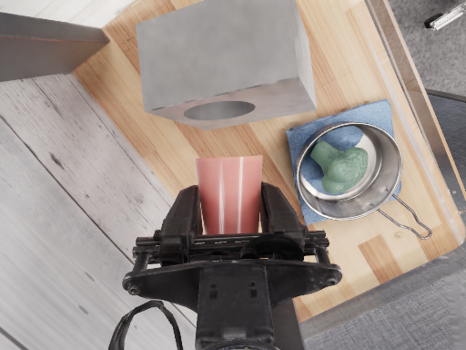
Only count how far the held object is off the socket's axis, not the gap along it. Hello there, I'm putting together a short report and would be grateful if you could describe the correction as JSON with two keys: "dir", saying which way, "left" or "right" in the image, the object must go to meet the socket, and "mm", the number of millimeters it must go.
{"dir": "left", "mm": 2.5}
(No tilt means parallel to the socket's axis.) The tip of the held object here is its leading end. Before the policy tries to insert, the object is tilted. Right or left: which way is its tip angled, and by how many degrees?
Right, 3 degrees
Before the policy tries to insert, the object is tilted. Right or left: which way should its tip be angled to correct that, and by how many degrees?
Left, 3 degrees
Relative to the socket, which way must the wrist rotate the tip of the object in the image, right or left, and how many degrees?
Left, 3 degrees
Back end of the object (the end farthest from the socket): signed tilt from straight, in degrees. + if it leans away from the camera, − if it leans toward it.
5°
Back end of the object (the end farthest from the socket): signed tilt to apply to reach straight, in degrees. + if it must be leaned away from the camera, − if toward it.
-5°
